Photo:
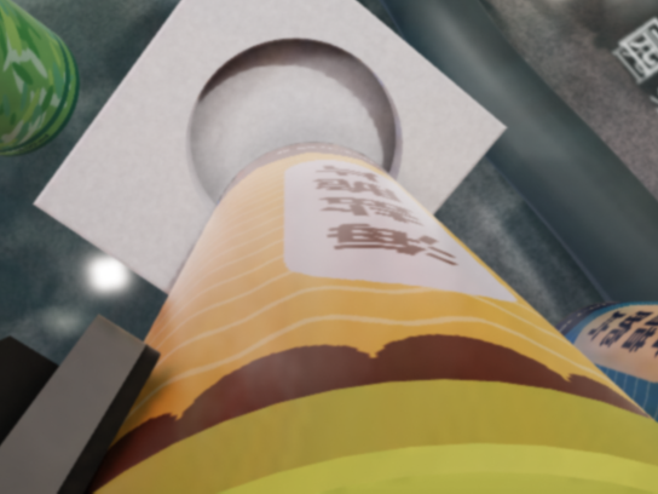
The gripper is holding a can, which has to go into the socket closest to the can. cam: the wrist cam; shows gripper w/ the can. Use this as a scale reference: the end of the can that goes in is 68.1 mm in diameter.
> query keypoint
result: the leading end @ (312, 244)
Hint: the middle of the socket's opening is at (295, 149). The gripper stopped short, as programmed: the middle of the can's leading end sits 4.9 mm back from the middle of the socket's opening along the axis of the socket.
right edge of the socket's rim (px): (403, 147)
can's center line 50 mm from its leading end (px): (319, 287)
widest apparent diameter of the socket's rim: 217 px
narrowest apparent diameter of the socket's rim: 212 px
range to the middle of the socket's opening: 23.5 cm
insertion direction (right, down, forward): [-0.08, -0.27, 0.96]
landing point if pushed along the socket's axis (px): (311, 239)
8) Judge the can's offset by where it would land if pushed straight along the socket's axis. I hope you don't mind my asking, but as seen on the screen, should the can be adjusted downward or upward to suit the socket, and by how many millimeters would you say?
Upward, 30.9 mm
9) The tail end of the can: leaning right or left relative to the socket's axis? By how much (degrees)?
left, 1 degree
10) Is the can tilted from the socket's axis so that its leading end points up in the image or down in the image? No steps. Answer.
down
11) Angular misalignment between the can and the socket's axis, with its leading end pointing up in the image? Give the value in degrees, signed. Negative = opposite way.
-6
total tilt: 6 degrees
